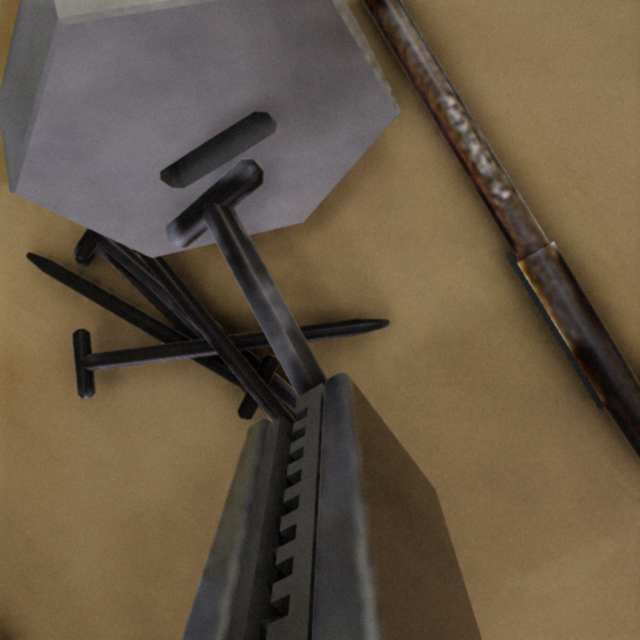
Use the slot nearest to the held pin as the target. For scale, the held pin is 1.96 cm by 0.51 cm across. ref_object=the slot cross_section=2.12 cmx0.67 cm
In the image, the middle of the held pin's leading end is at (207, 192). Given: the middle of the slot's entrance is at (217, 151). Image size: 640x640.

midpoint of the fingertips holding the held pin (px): (343, 462)
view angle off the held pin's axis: 63.5°
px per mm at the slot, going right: 6.2
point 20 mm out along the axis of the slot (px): (250, 256)
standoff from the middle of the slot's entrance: 6.9 mm
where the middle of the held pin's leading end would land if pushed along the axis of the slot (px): (197, 158)

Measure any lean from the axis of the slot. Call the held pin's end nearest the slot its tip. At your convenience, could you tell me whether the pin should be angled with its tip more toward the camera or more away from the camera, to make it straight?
Away

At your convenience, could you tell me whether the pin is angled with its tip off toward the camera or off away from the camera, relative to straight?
Toward

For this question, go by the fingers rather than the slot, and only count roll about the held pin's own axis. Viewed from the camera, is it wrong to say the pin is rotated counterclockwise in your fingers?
No

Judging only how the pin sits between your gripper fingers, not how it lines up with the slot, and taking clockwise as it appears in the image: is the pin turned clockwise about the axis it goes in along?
No

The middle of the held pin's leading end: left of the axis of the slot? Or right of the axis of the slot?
left

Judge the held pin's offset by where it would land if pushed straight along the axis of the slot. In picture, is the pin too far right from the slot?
No

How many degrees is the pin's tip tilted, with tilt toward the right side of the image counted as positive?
-10.7°

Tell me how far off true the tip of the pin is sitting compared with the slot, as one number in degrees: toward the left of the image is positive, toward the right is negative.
10.7°

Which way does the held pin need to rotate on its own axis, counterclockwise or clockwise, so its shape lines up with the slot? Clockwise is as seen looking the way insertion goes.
clockwise
